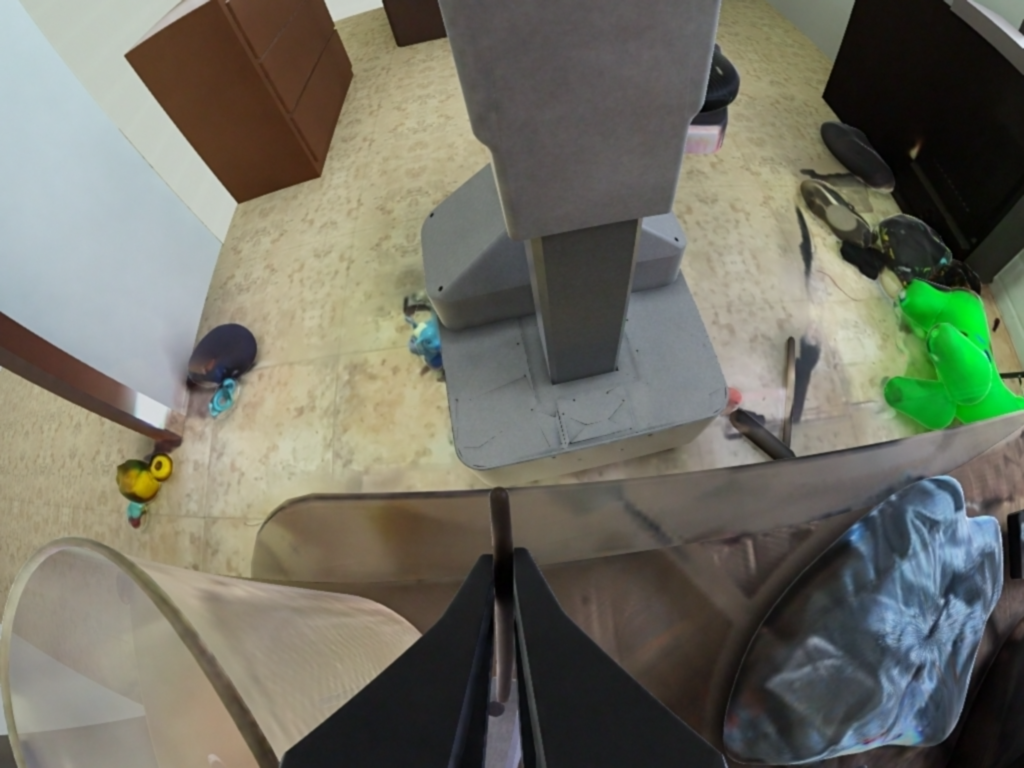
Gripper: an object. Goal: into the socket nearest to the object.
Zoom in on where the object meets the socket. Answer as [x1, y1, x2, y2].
[460, 640, 560, 740]
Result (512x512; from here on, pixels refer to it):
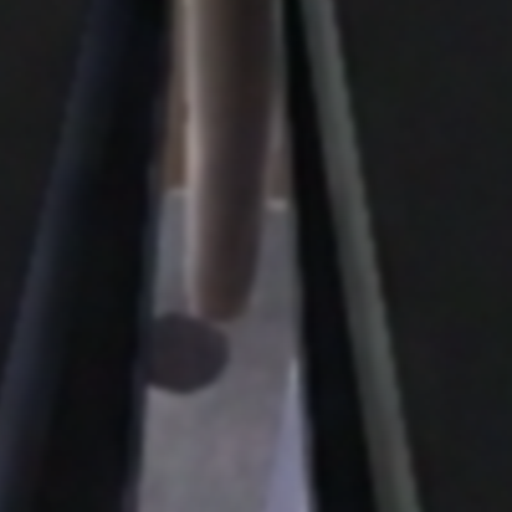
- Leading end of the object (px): (222, 306)
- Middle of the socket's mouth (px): (178, 352)
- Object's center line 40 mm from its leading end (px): (215, 27)
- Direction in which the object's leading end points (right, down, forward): [0.00, 0.91, 0.42]
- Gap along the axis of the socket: 1.4 mm
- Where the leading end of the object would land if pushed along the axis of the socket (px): (224, 314)
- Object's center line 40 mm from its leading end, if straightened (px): (176, 15)
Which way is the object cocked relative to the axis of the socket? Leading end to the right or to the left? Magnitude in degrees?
Left, 3 degrees
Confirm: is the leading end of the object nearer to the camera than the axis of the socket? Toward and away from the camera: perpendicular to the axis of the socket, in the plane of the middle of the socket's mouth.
No
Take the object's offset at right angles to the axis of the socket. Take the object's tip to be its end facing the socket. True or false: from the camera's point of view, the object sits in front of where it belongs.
False
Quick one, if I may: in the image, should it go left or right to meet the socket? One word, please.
left
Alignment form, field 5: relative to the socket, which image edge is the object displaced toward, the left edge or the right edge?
Right edge
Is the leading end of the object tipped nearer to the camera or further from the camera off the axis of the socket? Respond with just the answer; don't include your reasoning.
Further
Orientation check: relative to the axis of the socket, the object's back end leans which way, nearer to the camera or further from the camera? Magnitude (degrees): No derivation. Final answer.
Nearer, 2 degrees
